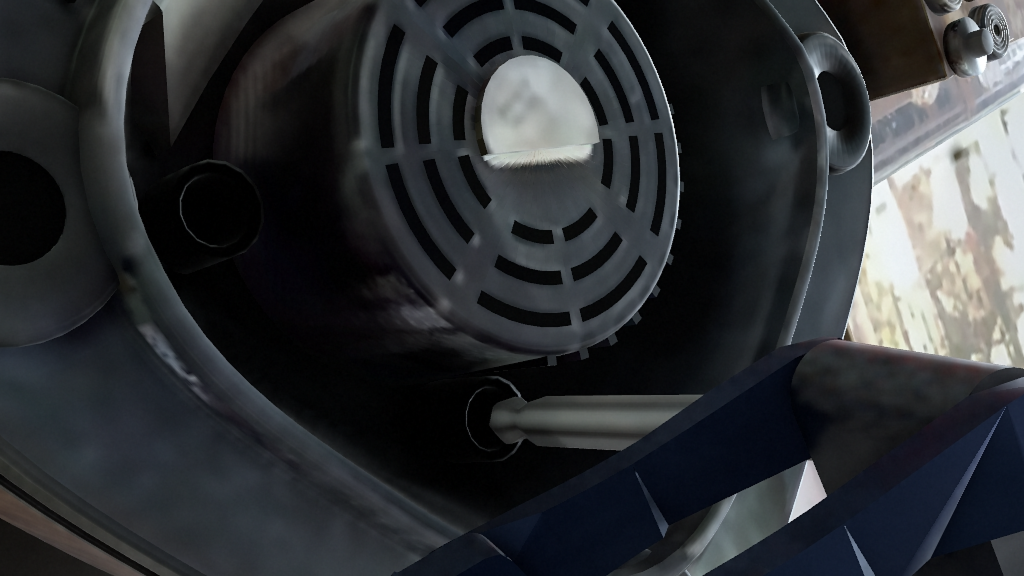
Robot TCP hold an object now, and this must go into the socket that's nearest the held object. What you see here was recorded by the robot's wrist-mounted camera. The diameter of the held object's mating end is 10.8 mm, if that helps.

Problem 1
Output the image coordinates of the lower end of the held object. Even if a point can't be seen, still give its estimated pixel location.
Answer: [501, 419]

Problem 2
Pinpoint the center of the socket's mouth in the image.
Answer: [493, 418]

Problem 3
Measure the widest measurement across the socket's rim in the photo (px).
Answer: 66 px

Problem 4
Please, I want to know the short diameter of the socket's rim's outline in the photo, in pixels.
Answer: 51 px

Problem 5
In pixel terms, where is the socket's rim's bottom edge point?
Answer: [495, 451]

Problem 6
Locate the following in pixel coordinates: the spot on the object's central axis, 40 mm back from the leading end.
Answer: [614, 422]

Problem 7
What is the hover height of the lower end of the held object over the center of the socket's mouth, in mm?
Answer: 2.9 mm

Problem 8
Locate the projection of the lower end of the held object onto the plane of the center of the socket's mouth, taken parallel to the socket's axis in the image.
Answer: [493, 420]

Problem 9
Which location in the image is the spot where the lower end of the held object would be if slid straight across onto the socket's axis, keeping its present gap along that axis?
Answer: [501, 418]

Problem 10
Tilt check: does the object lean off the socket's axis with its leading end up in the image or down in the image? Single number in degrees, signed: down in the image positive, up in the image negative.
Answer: -2.6

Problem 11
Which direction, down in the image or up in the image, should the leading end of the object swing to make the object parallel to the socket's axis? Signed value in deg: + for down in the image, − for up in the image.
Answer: 2.6

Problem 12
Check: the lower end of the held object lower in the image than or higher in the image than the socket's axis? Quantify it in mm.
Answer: lower, 0.4 mm

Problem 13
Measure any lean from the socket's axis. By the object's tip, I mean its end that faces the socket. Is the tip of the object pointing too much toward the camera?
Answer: No

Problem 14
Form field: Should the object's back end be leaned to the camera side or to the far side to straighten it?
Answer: The back end should be leaned 4.6° to the far side.

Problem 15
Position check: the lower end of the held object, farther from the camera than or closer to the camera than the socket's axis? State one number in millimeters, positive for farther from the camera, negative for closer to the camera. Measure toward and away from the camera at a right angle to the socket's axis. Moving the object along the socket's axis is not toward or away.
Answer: -0.2
